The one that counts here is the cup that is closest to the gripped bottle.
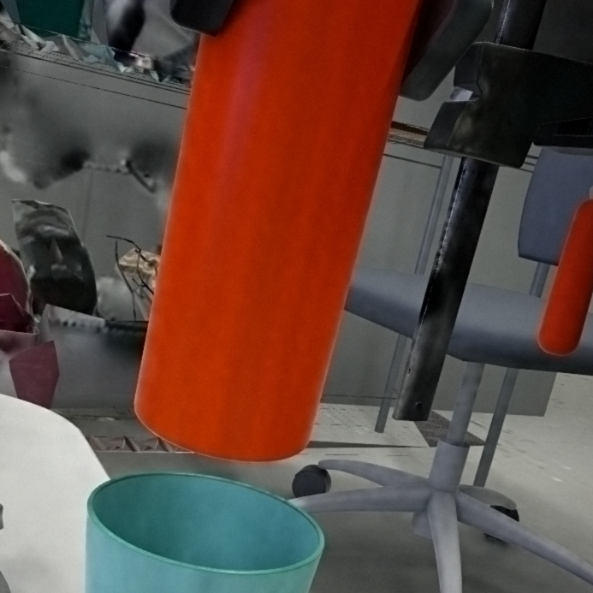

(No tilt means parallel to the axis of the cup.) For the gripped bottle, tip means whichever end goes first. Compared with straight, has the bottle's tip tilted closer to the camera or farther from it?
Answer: Farther from the camera.

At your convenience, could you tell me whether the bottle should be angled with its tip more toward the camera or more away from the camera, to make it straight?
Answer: Toward

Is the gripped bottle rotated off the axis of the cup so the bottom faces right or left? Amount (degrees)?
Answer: left, 2°

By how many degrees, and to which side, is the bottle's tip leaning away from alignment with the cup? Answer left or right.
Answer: 2 degrees, left
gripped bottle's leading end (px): (221, 423)
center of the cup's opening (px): (207, 516)
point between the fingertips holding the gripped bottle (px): (330, 26)
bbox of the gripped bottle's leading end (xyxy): [133, 388, 308, 465]
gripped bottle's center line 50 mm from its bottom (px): (278, 163)
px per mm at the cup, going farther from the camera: 1.9
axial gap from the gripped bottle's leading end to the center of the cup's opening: 19.9 mm
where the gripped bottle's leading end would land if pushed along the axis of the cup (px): (204, 516)
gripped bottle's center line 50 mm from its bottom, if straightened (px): (271, 161)
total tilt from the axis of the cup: 6°
